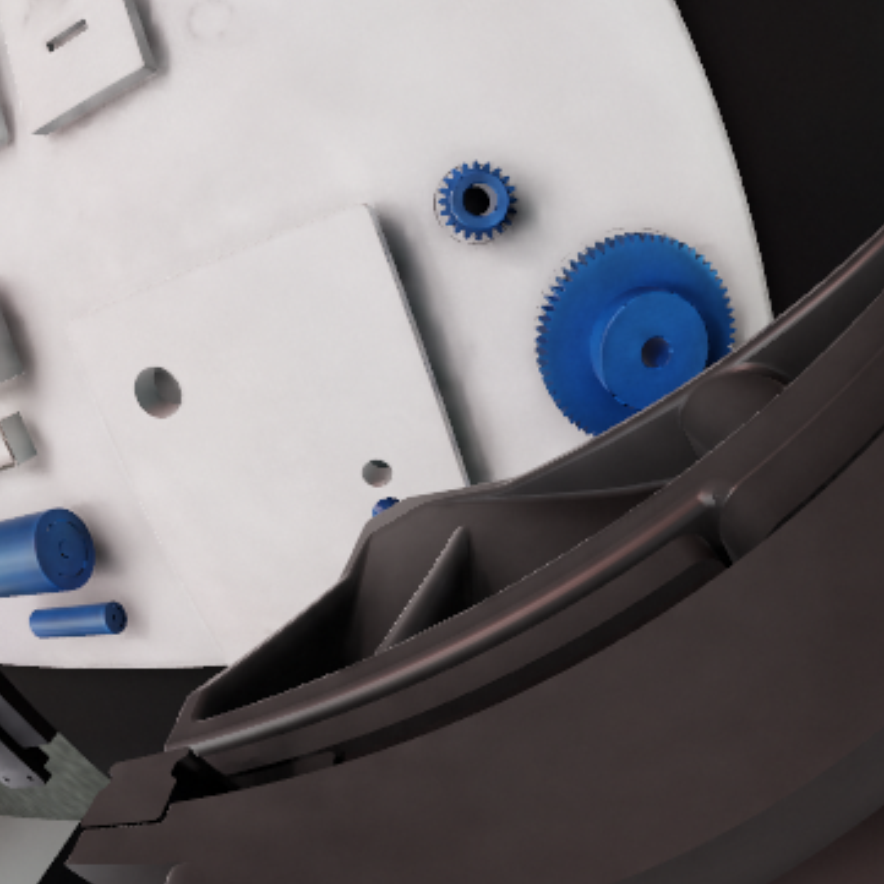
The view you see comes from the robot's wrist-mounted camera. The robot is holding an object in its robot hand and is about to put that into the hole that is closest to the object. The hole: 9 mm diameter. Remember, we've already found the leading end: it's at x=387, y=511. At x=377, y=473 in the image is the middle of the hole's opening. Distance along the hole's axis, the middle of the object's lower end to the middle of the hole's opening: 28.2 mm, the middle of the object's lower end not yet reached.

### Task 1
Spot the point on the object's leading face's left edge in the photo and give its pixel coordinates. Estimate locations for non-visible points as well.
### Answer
x=372, y=509
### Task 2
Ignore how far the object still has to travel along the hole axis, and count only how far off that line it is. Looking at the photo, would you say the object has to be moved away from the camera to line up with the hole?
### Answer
Yes
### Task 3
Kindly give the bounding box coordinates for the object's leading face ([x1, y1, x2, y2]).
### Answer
[372, 496, 403, 526]
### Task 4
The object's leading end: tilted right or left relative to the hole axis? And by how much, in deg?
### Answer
Unclear from this view: probably between 37.0° left and 10.0° right. A closer look or another angle would help.
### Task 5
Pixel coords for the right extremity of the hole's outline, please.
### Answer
x=392, y=476
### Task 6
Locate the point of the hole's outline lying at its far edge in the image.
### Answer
x=374, y=486
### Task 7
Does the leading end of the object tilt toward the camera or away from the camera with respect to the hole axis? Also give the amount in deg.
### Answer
Hard to tell from this view: probably between 13.0° toward and 34.0° away. A closer look or another angle would help.
